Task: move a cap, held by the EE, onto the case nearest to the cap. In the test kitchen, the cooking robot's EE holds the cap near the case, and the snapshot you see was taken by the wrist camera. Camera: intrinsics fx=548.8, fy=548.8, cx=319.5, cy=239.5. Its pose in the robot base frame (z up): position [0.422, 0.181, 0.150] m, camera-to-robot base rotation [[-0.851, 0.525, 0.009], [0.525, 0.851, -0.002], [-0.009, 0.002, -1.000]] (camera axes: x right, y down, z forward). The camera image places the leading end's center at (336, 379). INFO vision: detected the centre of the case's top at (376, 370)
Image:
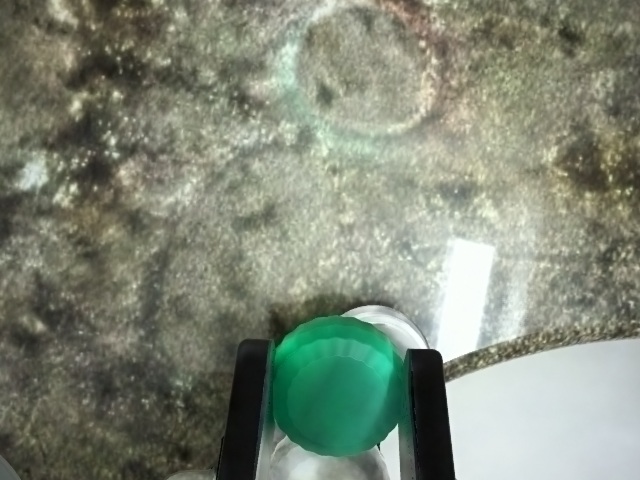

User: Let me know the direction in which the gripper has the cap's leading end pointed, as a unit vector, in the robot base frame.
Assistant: [-0.13, -0.20, -0.97]
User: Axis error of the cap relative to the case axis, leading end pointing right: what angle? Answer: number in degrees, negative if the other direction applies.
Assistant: 0
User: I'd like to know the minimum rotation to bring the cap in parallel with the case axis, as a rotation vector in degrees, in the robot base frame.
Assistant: [12, -7, 0]
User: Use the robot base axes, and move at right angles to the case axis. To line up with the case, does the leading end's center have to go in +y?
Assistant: yes
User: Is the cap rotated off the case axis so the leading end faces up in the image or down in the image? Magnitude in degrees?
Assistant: up, 14°
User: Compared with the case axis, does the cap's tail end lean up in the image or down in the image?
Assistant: down
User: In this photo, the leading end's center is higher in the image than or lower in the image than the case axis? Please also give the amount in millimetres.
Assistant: lower, 0.2 mm
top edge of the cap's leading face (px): (336, 314)
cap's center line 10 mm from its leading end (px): (337, 401)
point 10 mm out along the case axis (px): (381, 381)
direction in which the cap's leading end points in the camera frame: [0.01, -0.24, 0.97]
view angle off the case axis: 14°
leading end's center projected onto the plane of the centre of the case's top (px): (335, 371)
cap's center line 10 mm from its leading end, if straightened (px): (337, 391)
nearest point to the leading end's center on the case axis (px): (379, 378)
